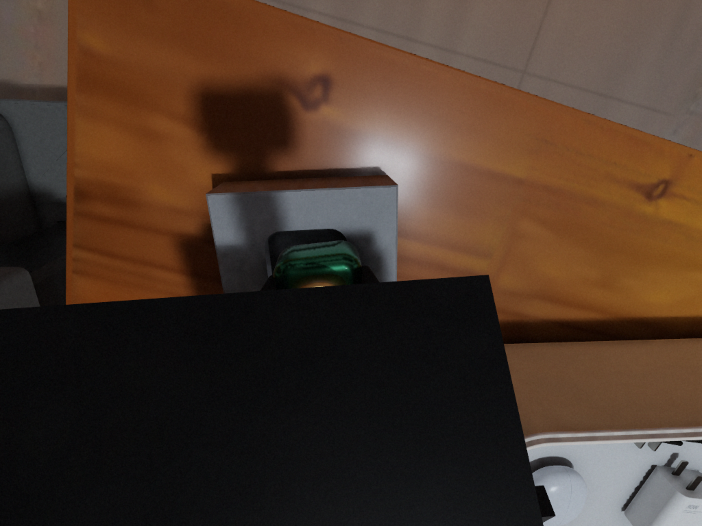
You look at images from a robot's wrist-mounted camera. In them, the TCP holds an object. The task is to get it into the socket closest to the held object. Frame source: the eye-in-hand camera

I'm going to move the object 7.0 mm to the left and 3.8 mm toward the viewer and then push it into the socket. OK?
No. Roll the object 4° clockwise, as seen from its tail end. Then make that move, and guide it straight in.
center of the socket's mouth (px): (308,268)
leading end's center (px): (321,278)
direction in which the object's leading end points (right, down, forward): [-0.07, -0.37, 0.93]
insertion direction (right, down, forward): [-0.06, -0.37, 0.93]
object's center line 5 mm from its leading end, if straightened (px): (321,282)
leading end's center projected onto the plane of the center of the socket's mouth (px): (321,276)
